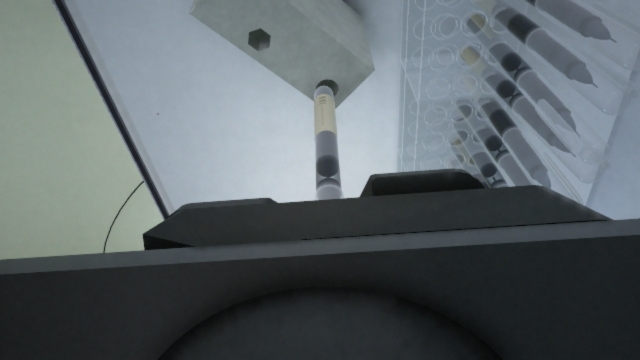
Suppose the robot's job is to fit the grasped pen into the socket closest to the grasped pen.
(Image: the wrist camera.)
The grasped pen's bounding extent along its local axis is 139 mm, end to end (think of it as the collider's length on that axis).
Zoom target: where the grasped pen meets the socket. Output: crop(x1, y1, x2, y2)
crop(260, 50, 360, 150)
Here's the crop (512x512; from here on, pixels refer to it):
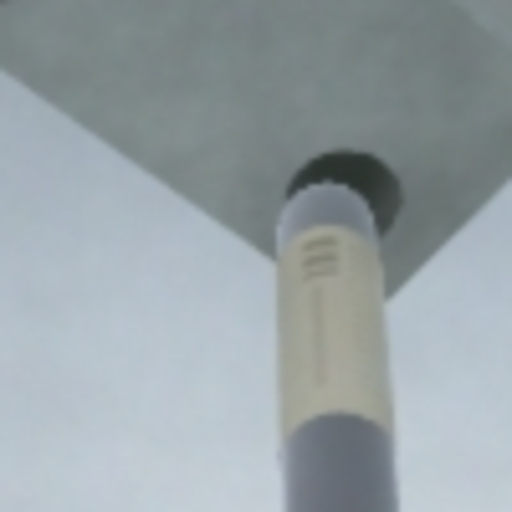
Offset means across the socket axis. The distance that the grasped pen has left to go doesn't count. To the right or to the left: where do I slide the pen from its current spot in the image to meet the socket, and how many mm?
To the right, 1.9 mm
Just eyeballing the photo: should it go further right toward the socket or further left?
It should go further right.
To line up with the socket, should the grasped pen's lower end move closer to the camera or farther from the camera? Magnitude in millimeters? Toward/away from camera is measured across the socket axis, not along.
0.2 mm farther
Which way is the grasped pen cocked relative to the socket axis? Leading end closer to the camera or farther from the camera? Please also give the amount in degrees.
3.8° farther
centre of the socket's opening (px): [344, 202]
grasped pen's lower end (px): [325, 218]
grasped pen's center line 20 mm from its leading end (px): [331, 320]
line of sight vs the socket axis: 31.5°
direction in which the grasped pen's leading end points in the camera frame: [-0.02, -0.62, 0.78]
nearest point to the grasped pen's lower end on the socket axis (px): [345, 218]
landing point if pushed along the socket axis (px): [324, 202]
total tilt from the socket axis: 3.8°
